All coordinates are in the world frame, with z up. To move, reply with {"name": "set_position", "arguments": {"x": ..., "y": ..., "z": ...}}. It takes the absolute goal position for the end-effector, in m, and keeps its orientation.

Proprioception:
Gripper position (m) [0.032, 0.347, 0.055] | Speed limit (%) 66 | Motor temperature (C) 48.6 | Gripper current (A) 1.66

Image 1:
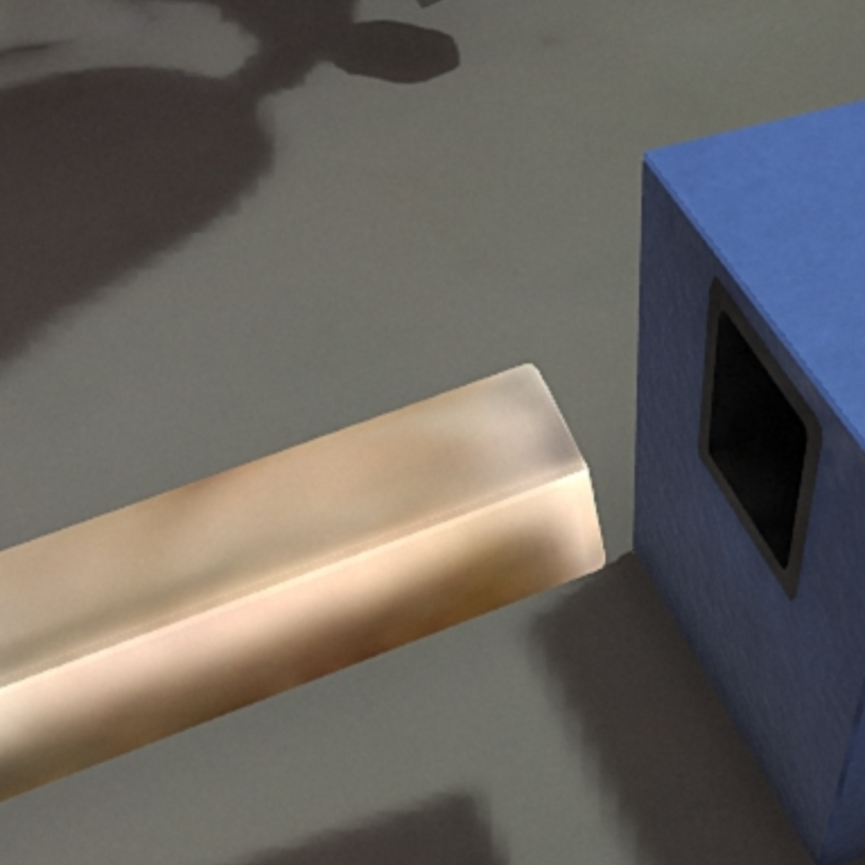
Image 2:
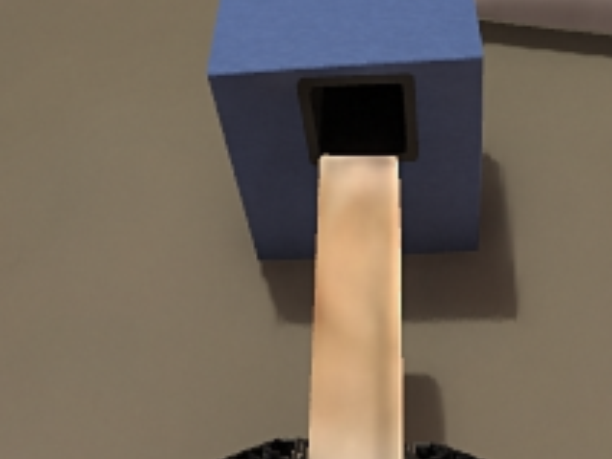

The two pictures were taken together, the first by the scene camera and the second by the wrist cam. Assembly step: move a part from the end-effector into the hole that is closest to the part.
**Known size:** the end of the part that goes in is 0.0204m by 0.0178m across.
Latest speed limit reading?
66%

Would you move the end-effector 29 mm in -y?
{"name": "set_position", "arguments": {"x": 0.032, "y": 0.318, "z": 0.055}}
